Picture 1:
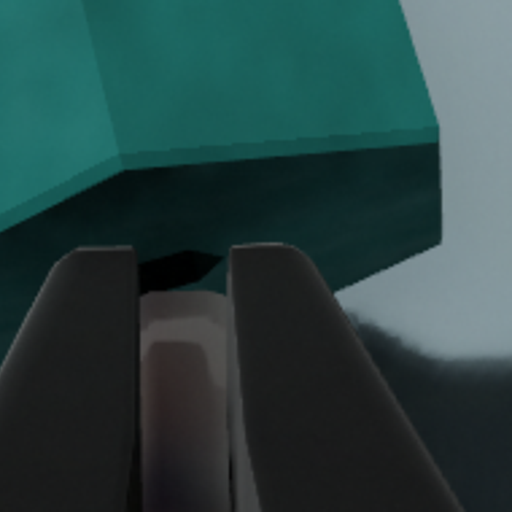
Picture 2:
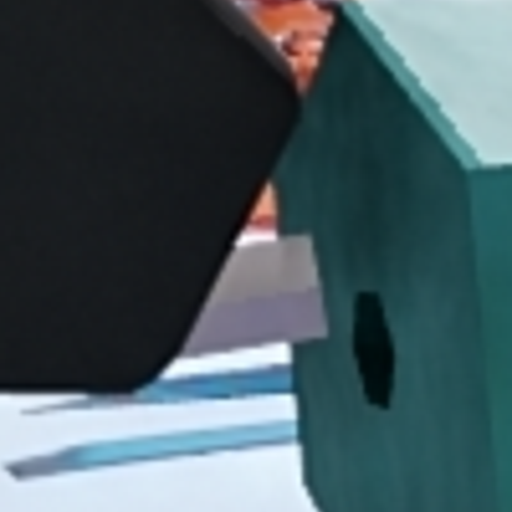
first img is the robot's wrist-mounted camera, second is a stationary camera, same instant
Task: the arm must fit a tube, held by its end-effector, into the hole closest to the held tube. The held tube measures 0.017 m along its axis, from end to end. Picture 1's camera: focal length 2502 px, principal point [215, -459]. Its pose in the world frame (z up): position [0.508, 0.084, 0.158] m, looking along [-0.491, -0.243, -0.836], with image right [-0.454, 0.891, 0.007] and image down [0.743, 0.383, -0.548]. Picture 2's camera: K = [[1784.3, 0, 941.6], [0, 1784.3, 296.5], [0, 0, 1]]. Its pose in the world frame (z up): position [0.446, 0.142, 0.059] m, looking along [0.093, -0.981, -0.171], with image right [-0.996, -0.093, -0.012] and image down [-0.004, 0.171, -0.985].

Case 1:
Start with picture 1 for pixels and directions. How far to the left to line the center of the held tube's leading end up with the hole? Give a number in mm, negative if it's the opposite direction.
0.6
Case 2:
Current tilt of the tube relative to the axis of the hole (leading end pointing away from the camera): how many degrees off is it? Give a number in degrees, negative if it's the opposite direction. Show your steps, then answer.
If it were straight, the tube would be seen about 74° from end-on
It's seen about 79° from end-on
Its back end leans 79 - 74 = 5° further from the camera, so its leading end points nearer to the camera
=> -5
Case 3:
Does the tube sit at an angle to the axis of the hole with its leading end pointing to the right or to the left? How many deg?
right, 14 degrees
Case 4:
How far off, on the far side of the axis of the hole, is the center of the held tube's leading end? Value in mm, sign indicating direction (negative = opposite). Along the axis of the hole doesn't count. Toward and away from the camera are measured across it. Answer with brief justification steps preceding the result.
Picture 1: leading end at [183, 301], hole at [162, 274]
Picture 2: leading end at [317, 284], hole at [373, 349]
Let g be the gap along the axis, d the offset away from picture 1's camera, and s the offset to the right in picture 1
s ≈ 0.6 mm
In picture 1 it looks 1.3 mm out along the axis: 0.96 g + 0.29 d = 1.3
In picture 2 it looks -3.1 mm across the axis (down is positive): 0.99 d + 0.13 s = -3.1
Solving: g = 2.3 mm, d = -3.2 mm
=> -3.2
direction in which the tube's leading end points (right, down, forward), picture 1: [-0.01, -0.88, 0.47]
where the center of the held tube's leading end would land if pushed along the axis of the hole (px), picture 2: [371, 278]
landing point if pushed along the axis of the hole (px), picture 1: [170, 250]
